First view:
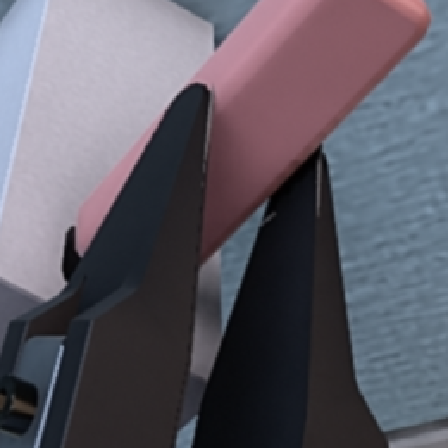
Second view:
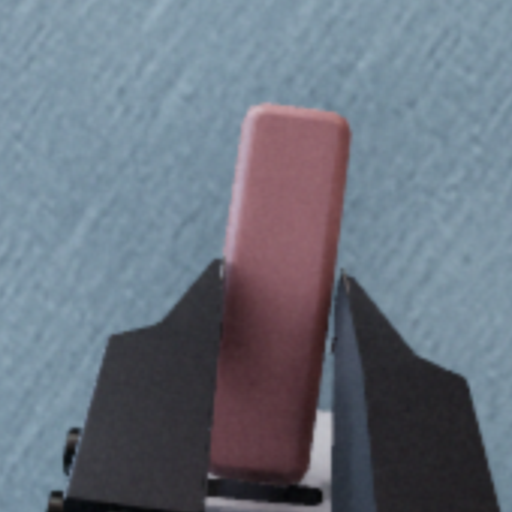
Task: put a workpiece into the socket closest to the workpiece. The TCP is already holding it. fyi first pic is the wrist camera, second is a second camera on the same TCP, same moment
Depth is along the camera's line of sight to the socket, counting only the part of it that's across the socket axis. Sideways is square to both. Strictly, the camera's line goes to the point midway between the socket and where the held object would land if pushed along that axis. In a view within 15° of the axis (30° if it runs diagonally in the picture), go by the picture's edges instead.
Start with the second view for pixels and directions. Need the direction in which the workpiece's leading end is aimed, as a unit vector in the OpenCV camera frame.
[-0.13, 0.98, -0.14]
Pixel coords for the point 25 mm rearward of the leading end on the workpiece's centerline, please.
[272, 317]
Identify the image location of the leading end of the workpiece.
[250, 479]
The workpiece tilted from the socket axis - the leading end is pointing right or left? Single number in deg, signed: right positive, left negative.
-3
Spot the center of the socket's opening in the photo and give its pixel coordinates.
[261, 491]
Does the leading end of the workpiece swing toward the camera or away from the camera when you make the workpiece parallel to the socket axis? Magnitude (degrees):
7° away
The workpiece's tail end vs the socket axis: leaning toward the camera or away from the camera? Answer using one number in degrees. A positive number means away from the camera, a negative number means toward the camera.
7
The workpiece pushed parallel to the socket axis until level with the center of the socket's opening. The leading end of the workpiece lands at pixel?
[249, 489]
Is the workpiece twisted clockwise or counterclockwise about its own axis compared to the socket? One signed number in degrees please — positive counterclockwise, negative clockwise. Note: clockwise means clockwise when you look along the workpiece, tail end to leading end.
2
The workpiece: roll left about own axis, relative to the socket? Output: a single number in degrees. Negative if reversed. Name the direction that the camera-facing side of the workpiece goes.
-2
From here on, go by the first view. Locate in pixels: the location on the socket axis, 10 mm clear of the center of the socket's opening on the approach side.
[157, 238]
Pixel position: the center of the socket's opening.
[119, 278]
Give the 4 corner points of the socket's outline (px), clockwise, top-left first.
[68, 220], [174, 275], [173, 338], [59, 281]
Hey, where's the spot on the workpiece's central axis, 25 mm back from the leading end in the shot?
[222, 145]
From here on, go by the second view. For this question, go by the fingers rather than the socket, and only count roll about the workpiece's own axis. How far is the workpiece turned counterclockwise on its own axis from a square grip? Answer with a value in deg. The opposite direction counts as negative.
-5
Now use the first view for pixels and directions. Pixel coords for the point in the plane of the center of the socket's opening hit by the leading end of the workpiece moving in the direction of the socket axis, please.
[109, 268]
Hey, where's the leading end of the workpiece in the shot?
[115, 262]
